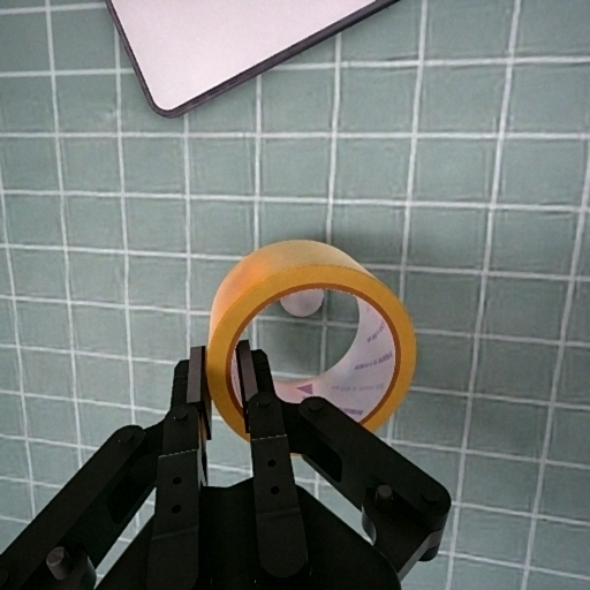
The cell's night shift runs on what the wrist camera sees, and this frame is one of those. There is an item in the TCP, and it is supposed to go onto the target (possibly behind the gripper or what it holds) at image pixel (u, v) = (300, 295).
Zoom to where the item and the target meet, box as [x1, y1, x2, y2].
[170, 220, 420, 470]
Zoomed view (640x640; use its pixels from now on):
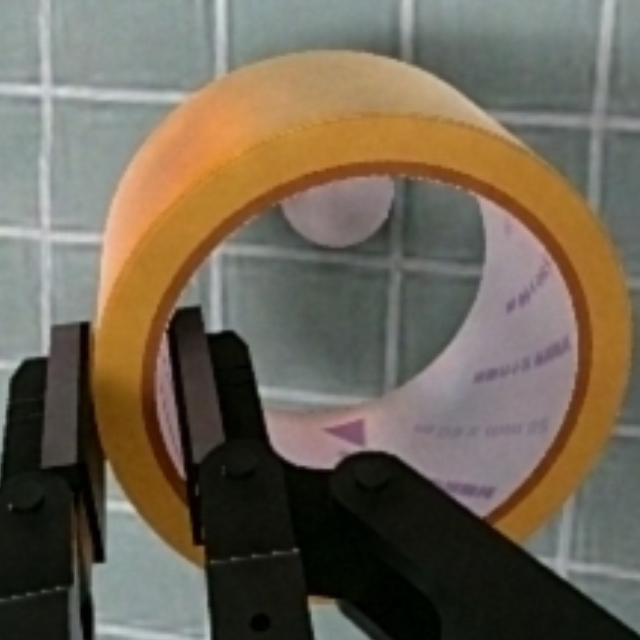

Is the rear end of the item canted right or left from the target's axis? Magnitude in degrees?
19.4° right

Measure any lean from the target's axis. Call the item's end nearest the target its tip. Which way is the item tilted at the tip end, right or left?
Left

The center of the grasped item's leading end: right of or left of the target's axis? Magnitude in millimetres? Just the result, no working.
3 mm right

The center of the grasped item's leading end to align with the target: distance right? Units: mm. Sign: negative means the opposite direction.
-3

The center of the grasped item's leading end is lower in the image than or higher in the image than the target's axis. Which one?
Lower

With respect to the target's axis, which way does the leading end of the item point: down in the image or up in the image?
Up

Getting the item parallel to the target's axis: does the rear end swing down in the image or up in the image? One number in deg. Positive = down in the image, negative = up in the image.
-7.8

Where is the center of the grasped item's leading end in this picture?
(322, 262)

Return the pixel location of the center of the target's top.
(333, 191)

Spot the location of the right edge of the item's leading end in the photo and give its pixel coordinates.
(530, 244)

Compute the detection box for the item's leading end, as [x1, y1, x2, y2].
[102, 49, 529, 450]

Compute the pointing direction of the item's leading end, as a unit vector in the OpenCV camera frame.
[-0.16, -0.31, 0.94]

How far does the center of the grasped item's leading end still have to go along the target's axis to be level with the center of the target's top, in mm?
Unclear when looking along the axis: roughly 16 to 44 mm. A side view would help.

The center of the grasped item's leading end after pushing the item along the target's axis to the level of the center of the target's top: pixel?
(346, 230)

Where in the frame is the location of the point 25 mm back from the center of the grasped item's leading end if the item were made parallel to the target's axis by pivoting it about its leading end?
(300, 293)
